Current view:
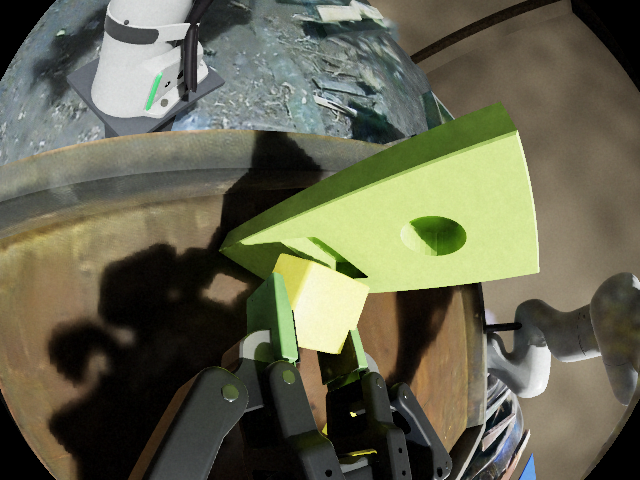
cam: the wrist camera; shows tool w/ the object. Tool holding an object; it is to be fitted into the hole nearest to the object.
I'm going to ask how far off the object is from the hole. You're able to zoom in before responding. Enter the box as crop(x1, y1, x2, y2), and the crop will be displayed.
crop(250, 200, 460, 410)
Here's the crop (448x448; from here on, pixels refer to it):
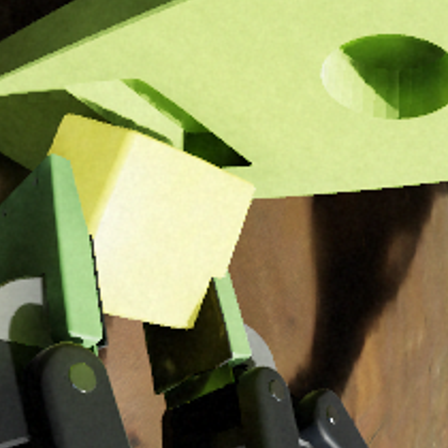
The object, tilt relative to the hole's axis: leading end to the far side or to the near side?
Near side
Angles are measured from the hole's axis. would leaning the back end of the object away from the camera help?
no
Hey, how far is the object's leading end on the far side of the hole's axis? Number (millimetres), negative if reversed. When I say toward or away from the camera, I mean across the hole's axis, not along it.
-2.1
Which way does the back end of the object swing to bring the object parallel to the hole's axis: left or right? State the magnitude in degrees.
1° right
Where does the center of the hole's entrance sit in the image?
(159, 128)
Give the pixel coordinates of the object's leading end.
(163, 148)
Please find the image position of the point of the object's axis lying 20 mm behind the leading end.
(130, 241)
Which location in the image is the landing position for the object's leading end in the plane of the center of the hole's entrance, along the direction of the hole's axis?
(170, 127)
